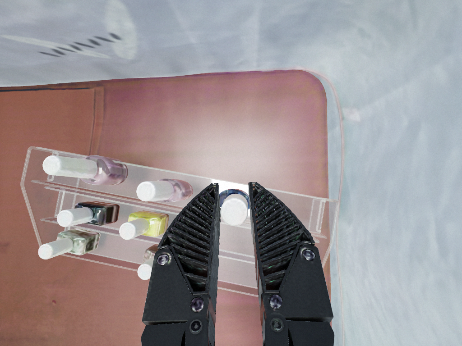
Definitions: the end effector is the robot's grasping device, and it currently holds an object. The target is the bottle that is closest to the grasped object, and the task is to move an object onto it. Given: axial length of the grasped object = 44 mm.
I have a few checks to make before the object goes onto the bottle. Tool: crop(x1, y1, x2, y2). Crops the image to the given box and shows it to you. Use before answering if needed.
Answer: crop(170, 160, 270, 260)
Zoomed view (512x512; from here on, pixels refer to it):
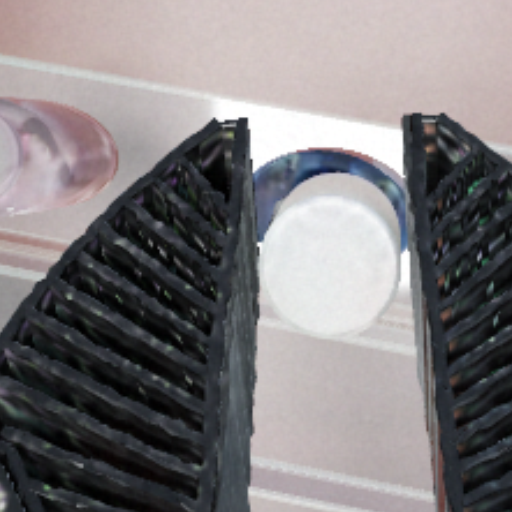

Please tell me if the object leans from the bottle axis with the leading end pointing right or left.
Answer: left

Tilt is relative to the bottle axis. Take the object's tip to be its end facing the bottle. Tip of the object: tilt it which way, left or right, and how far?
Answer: 2° to the right

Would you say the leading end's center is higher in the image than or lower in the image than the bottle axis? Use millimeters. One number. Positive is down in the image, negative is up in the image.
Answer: 0.1

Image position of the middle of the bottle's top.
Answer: x=311, y=232

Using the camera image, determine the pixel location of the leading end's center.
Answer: x=336, y=235

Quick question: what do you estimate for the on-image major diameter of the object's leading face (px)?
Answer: 126

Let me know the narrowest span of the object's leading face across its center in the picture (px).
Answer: 125

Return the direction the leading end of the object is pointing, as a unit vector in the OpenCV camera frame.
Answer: [0.04, 0.06, 1.00]

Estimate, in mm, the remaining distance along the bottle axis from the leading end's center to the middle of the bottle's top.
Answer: Hard to tell when looking along the axis: probably 0 to 15 mm. A side view would settle it.

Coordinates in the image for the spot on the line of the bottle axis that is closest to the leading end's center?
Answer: x=309, y=234

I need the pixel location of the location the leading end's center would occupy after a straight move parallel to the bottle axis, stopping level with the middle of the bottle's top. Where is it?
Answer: x=338, y=232
